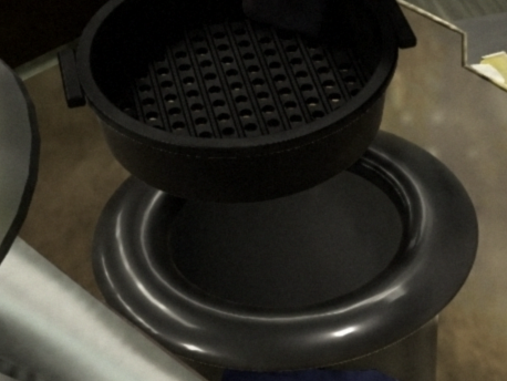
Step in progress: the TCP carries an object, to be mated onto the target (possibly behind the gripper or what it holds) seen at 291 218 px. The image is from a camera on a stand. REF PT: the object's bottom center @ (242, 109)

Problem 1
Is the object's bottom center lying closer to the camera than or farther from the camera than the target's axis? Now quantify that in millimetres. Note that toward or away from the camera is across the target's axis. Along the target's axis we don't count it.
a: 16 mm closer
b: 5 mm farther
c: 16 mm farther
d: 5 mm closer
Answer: c
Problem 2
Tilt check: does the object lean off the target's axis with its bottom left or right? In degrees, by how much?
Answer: 0.7° right
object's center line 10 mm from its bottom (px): (238, 70)
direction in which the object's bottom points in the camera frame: [0.03, 0.76, 0.65]
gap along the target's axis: 18 mm
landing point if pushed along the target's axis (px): (248, 176)
